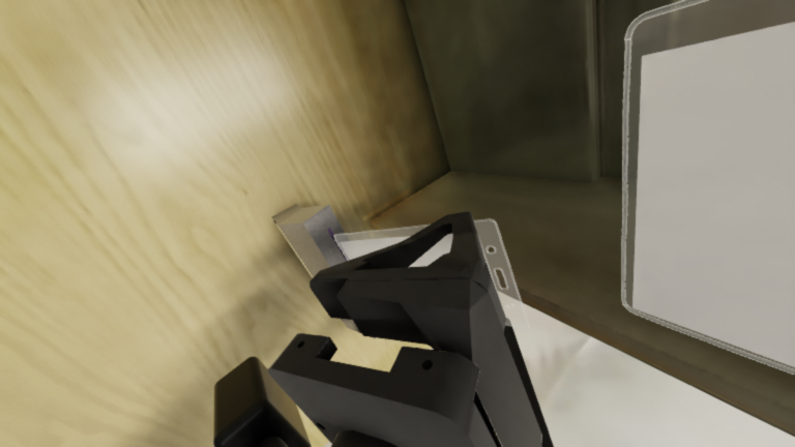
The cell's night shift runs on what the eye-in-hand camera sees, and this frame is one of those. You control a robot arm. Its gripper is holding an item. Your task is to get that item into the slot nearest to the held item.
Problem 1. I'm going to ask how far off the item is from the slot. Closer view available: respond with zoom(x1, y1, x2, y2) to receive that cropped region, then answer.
zoom(270, 157, 560, 447)
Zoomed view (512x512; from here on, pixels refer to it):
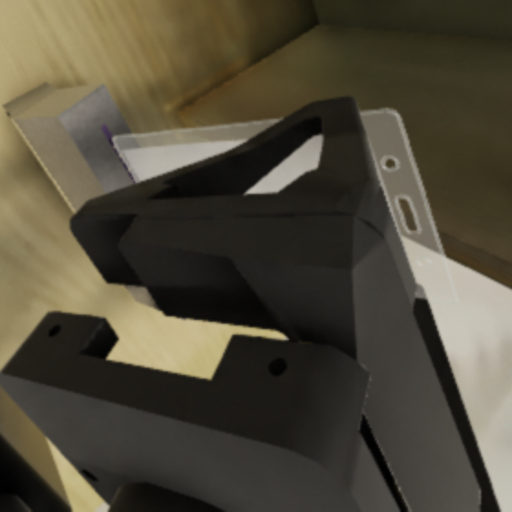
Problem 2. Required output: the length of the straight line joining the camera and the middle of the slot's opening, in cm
23.2 cm
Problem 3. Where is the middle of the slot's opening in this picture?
(151,207)
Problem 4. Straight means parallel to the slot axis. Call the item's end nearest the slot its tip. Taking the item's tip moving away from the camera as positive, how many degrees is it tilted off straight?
-4°
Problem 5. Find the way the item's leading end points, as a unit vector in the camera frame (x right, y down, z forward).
[-0.78, 0.09, 0.62]
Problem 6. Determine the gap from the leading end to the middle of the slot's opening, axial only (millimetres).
3.8 mm
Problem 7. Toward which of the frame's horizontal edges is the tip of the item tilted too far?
Toward the bottom edge
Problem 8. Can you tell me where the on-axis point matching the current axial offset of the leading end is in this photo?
(157,208)
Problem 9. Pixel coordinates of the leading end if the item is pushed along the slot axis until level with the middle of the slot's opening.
(145,206)
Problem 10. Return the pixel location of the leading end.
(150,207)
